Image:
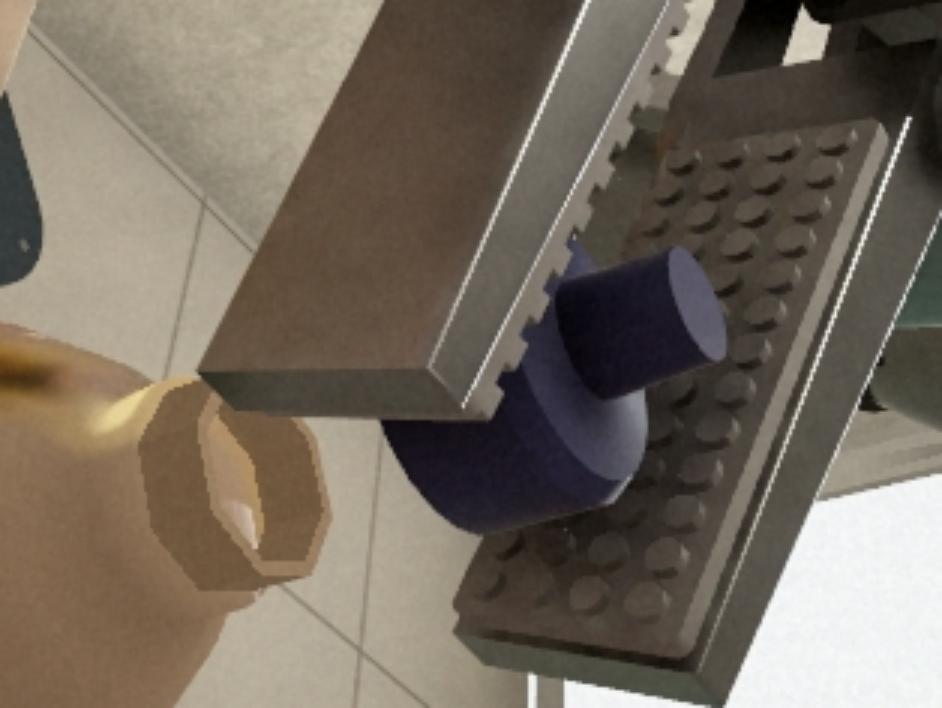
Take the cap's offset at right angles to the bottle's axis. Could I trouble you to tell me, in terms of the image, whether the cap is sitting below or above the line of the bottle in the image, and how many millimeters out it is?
Above, 2.3 mm
